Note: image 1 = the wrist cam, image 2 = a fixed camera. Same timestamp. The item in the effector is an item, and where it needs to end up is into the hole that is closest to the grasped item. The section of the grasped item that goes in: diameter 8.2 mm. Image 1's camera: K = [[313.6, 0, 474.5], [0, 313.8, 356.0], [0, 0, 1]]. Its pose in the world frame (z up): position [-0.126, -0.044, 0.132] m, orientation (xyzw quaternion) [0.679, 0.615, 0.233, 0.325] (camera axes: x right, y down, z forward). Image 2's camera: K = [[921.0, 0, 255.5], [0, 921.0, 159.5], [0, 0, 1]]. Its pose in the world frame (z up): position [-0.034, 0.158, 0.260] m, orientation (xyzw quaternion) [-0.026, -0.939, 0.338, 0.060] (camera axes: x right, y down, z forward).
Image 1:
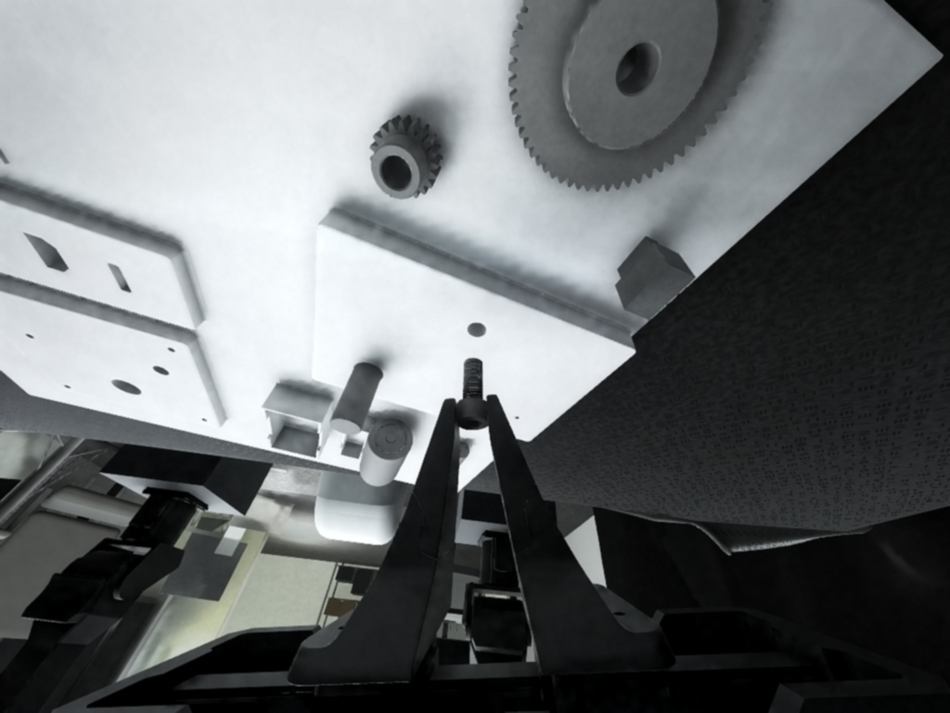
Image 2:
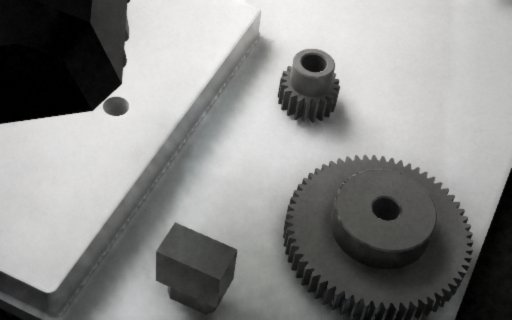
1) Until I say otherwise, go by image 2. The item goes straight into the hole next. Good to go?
No. Swing the item's rear end 8 deg right and 3 deg to the far side, pivoting on its leading end. Then push it straight in.
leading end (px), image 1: (473, 362)
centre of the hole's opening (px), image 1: (476, 330)
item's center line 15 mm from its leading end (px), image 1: (472, 393)
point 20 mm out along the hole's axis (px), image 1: (473, 360)
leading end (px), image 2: (114, 63)
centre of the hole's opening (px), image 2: (116, 106)
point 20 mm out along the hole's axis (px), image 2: (114, 65)
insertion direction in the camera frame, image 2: [-0.09, 0.64, 0.76]
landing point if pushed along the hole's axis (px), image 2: (116, 106)
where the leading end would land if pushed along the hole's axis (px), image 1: (477, 329)
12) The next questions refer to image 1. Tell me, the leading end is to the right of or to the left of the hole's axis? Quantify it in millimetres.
0.1 mm right
